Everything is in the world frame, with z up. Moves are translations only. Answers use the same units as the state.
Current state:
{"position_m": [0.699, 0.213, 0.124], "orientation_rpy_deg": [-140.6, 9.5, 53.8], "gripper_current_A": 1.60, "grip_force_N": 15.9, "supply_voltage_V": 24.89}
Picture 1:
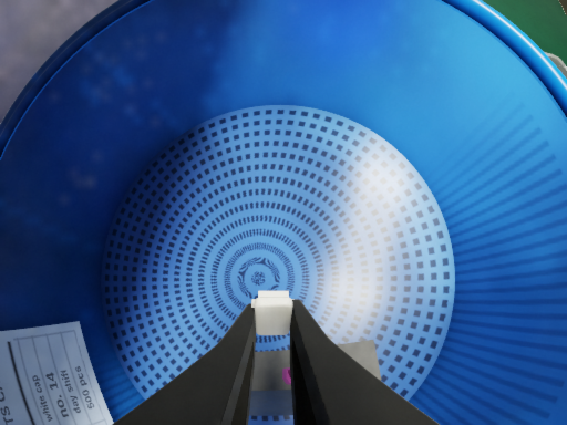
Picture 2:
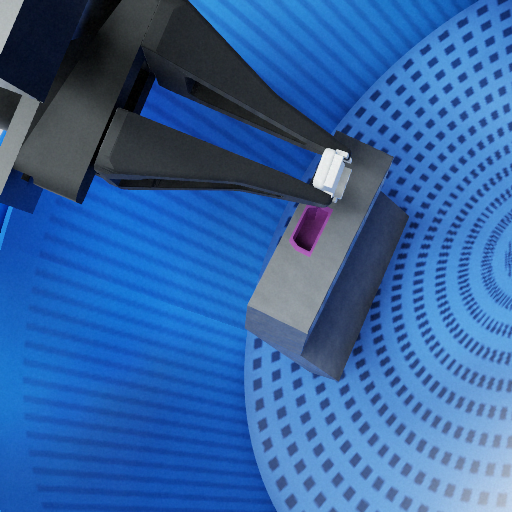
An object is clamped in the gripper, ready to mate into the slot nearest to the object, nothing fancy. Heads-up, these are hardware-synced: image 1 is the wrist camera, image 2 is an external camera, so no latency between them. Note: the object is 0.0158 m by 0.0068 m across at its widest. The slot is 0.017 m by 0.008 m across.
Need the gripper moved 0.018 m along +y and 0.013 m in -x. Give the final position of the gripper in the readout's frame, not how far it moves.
[0.686, 0.231, 0.124]
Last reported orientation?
[-140.6, 9.5, 53.8]
